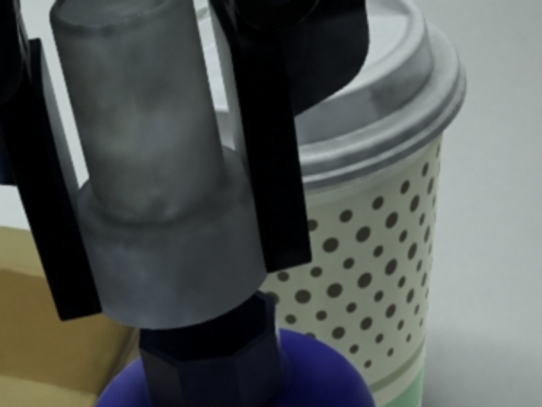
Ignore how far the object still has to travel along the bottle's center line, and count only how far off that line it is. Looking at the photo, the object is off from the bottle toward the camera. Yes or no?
Yes
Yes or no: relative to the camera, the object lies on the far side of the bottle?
No
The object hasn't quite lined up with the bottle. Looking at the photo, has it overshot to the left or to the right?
It has overshot to the left.
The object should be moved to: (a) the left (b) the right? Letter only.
b
